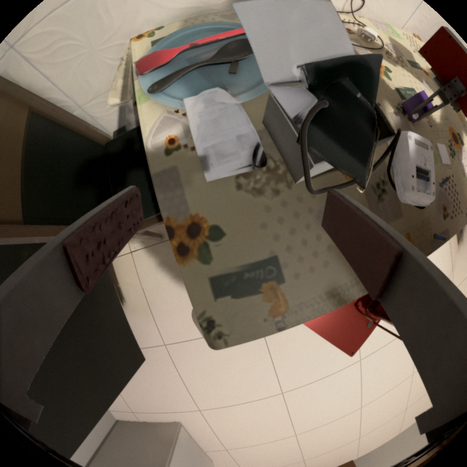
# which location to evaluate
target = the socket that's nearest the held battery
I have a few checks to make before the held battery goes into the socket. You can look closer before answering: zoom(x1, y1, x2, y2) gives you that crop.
zoom(367, 60, 467, 160)
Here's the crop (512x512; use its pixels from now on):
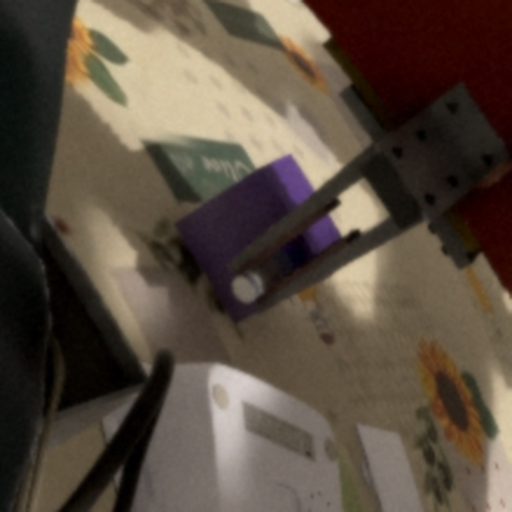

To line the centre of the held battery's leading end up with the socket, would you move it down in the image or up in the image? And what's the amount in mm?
up, 4.3 mm

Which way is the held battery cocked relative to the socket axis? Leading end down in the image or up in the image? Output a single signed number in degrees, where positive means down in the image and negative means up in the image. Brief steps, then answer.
Leading end at [282, 260]
30 mm back along its center line: [256, 280]
If it were straight, that would be at [256, 277]
The difference has a component of 1.8 px down in the image
At about 1.96 px/mm, that's 1.8 / 1.96 = 0.9 mm
Its rear end leans asin(0.9 / 30) = 2° that way, so its leading end points up in the image
Final answer: -2
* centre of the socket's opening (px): [293, 258]
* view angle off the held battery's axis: 29 degrees
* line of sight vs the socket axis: 27 degrees
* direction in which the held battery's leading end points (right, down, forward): [0.82, -0.57, -0.02]
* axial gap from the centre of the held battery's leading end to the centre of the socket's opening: 2.4 mm
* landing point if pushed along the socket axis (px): [284, 259]
